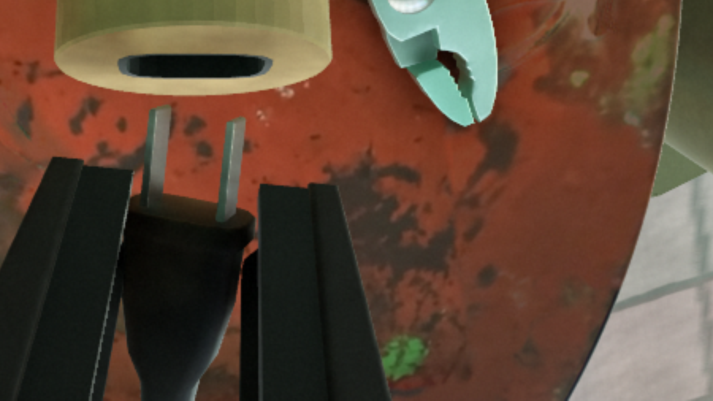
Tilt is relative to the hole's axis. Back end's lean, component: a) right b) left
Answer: b
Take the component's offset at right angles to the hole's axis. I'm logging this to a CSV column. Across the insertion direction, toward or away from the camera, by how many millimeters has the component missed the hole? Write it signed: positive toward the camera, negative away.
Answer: 8.1
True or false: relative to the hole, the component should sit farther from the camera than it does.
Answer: True
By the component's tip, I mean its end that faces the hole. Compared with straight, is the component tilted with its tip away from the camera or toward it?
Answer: It's tilted with its tip toward the camera.
